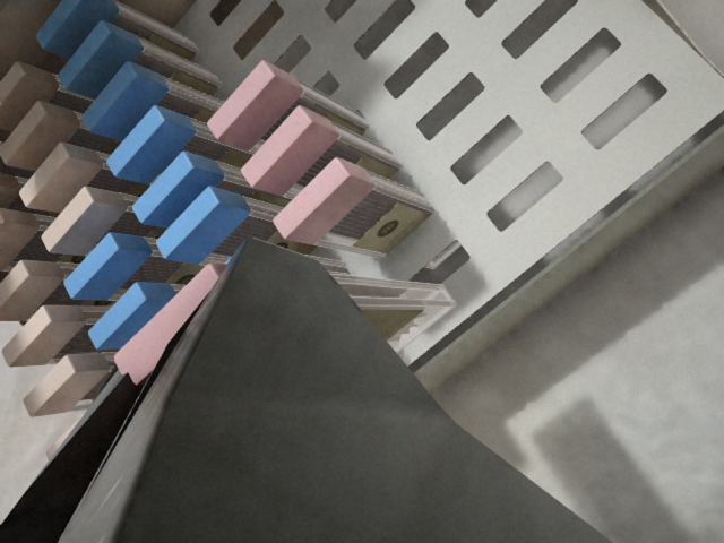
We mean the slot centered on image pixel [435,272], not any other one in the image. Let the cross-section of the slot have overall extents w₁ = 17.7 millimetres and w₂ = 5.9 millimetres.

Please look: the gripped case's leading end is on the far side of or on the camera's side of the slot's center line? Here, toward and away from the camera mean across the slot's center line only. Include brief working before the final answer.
Leading end at [418, 321], slot at [435, 272]
Gap along the axis ≈ 17.6 mm
Pushed straight in, it lands at [449, 322]
Its miss has a component of 20.0 px towards the camera
Scale that way ≈ 4.12 px/mm
Offset = 20.0 / 4.12 = 4.9 mm
Final answer: Camera's side

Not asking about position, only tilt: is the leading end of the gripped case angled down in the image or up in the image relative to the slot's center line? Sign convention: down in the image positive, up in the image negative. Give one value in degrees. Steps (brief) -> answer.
Leading end at [418, 321]
50 mm back along its center line: [282, 325]
If it were straight, that would be at [276, 316]
The difference has a component of 7.6 px down in the image
At about 7.05 px/mm, that's 7.6 / 7.05 = 1.1 mm
Its rear end leans asin(1.1 / 50) = 1° that way, so its leading end points up in the image
Final answer: -1

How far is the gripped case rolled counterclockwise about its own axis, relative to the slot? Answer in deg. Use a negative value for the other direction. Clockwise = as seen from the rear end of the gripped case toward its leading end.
-1

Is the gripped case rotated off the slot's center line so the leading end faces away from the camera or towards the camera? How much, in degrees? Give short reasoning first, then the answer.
Leading end at [418, 321]
50 mm back along its center line: [282, 325]
If it were straight, that would be at [276, 316]
The difference has a component of 7.2 px towards the camera
At about 5.83 px/mm, that's 7.2 / 5.83 = 1.2 mm
Its rear end leans asin(1.2 / 50) = 1° that way, so its leading end points away from the camera
Final answer: Away, 1 deg

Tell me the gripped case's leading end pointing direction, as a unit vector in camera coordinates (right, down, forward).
[0.45, 0.05, 0.89]

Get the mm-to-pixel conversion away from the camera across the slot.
4.1

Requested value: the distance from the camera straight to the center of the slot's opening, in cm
16.6 cm

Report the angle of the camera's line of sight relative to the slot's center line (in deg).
23 deg
